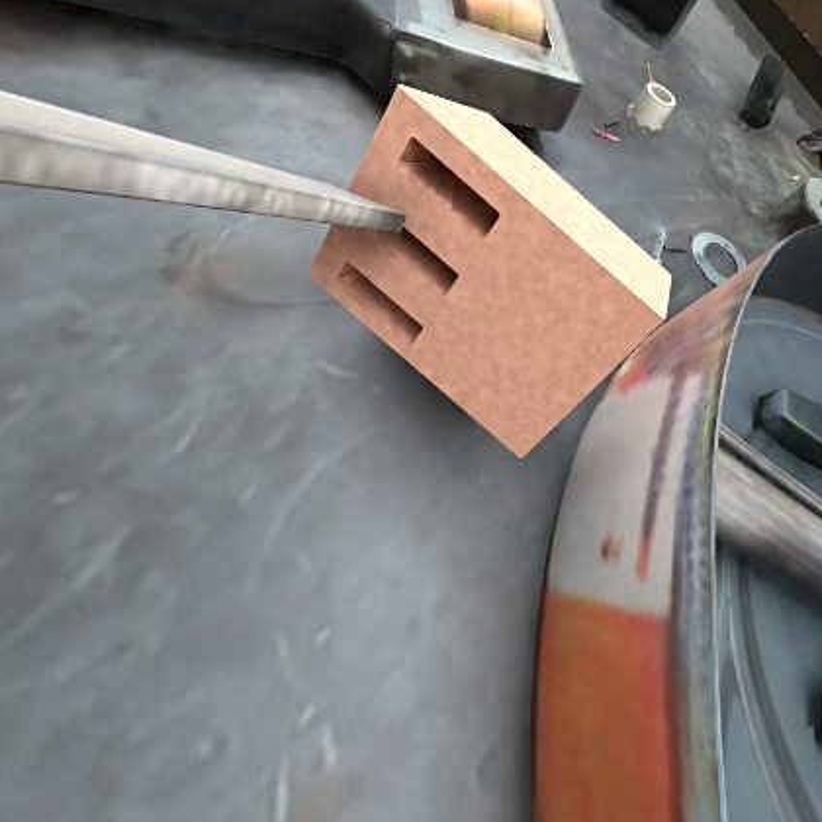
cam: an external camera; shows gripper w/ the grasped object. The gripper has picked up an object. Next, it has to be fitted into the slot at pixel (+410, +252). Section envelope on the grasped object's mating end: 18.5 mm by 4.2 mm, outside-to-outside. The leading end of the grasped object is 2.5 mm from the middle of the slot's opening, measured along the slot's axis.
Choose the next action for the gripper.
Tilt the object's rear end 10 deg down in the image and 12 deg away from the camera, pivoting on its leading end. Roll it 20 deg clockwise, as seen from its rear end. Shift the object 9.5 mm down in the image and 5.3 mm toward the camera. Then push it straight in.

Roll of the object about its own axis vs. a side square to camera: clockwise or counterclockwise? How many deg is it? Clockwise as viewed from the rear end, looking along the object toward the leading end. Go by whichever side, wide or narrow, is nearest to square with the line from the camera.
clockwise, 10 deg
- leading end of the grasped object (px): (363, 208)
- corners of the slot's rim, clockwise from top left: (376, 202), (459, 274), (443, 299), (362, 229)
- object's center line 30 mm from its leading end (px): (184, 171)
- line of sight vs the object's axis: 35 deg
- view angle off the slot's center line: 40 deg
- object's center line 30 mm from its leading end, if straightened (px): (158, 227)
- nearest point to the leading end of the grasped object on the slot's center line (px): (401, 254)
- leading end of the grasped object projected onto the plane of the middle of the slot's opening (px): (373, 207)
